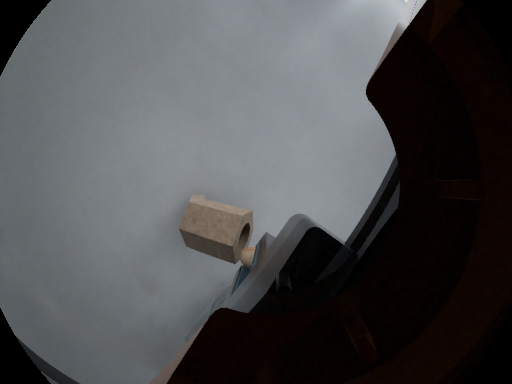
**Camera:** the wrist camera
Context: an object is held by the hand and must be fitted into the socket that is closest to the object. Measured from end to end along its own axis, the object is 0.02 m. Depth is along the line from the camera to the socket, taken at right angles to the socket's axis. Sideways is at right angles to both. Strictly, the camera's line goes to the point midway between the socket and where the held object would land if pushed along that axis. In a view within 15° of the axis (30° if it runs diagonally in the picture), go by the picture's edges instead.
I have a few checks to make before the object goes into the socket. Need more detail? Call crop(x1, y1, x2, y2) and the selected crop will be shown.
crop(170, 200, 290, 320)
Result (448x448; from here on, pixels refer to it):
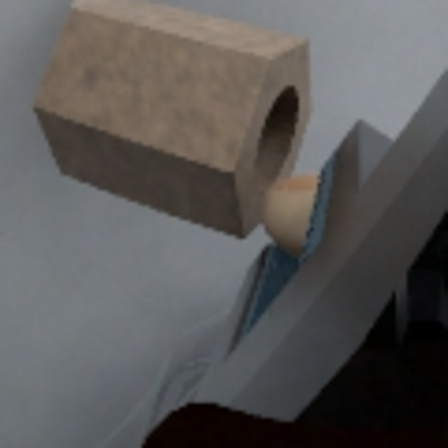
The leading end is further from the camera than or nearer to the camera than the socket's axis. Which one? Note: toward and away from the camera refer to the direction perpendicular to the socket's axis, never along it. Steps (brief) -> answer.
Leading end at (264, 201), socket at (277, 137)
Gap along the axis ≈ 3.0 mm
Pushed straight in, it lands at (245, 196)
Its miss has a component of 14.7 px nearer to the camera
Scale that way ≈ 2.01 px/mm
Offset = 14.7 / 2.01 = 7.3 mm
So: Nearer
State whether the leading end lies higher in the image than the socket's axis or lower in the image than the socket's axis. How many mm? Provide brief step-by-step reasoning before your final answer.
Leading end at (264, 201), socket at (277, 137)
Gap along the axis ≈ 3.0 mm
Pushed straight in, it lands at (245, 196)
Its miss has a component of 65.0 px toward the bottom of the picture
Scale that way ≈ 6.47 px/mm
Offset = 65.0 / 6.47 = 10.0 mm
So: Lower, 10.0 mm
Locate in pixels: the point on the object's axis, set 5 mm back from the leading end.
(295, 211)
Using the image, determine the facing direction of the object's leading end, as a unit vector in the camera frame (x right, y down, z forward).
[-0.93, -0.18, 0.33]
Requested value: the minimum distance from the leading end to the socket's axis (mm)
12.4 mm
